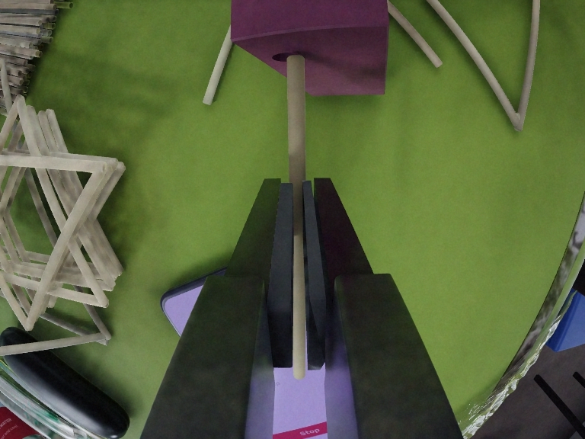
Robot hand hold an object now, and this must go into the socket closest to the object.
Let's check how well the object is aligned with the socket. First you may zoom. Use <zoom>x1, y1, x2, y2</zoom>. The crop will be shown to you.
<zoom>180, 30, 370, 220</zoom>
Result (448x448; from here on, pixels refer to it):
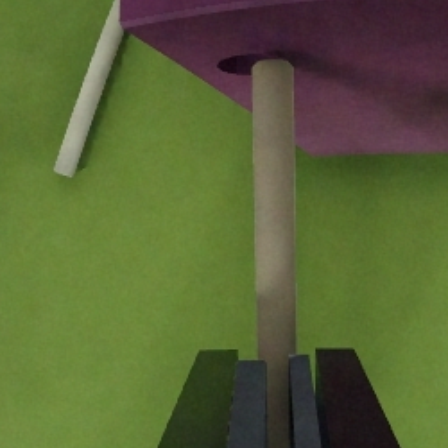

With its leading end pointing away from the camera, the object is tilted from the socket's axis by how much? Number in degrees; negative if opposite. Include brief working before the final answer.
If it were straight, the object would be seen about 73° from end-on
It's seen about 78° from end-on
Its back end leans 78 - 73 = 5° away from the camera, so its leading end points toward the camera
Answer: -5

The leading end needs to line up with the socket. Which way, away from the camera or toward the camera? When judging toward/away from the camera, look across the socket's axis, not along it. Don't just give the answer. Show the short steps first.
Leading end at (272, 62), socket at (253, 65)
Gap along the axis ≈ 1.2 mm
Pushed straight in, it lands at (272, 51)
Its miss has a component of 13.1 px toward the camera
Scale that way ≈ 2.78 px/mm
Offset = 13.1 / 2.78 = 4.7 mm
Answer: away
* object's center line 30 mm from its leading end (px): (277, 346)
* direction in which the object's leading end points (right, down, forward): [-0.02, -0.95, -0.32]
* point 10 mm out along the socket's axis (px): (255, 152)
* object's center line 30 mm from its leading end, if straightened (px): (278, 350)
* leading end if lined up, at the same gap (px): (254, 75)
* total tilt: 5°
